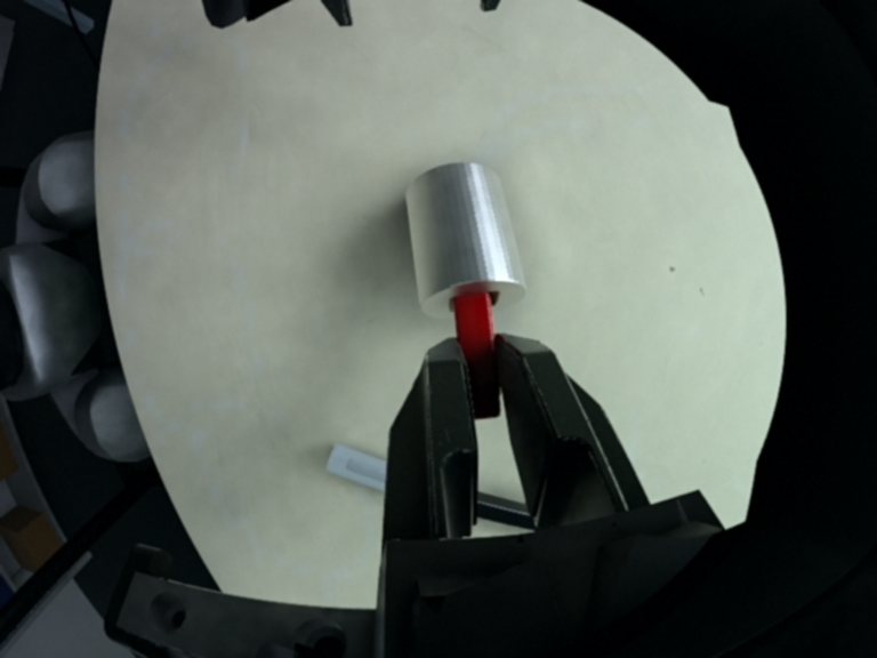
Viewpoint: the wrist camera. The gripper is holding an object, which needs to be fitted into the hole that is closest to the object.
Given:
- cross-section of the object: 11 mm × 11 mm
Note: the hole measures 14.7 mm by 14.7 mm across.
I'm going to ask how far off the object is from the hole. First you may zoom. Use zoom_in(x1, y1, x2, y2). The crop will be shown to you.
zoom_in(380, 230, 590, 440)
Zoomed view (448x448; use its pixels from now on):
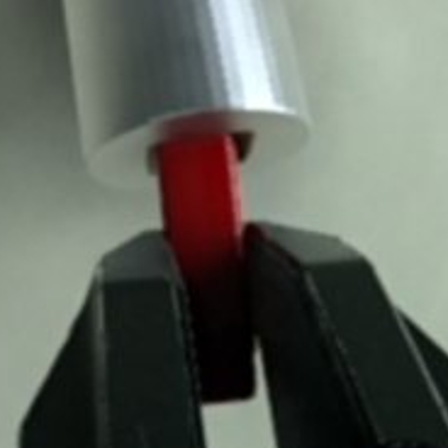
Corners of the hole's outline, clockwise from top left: (149, 144), (254, 129), (244, 163), (150, 176)
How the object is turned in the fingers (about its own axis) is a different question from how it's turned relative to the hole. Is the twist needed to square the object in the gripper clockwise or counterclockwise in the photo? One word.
clockwise
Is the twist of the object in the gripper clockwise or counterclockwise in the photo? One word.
counterclockwise
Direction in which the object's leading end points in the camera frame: [-0.07, -0.96, 0.27]
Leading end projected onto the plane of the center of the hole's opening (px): (195, 143)
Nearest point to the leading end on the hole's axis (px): (201, 161)
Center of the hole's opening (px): (199, 154)
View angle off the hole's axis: 71°
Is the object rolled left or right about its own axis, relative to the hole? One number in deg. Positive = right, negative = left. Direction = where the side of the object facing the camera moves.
-8
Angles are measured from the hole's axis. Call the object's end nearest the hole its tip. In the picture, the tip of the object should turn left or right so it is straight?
left
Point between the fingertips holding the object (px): (204, 240)
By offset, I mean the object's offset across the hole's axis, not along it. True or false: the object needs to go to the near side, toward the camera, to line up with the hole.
False
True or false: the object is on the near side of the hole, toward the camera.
True
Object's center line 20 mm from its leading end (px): (210, 291)
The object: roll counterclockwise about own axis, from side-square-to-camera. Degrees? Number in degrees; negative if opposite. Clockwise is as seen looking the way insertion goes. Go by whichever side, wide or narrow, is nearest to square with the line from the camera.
4
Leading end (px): (196, 150)
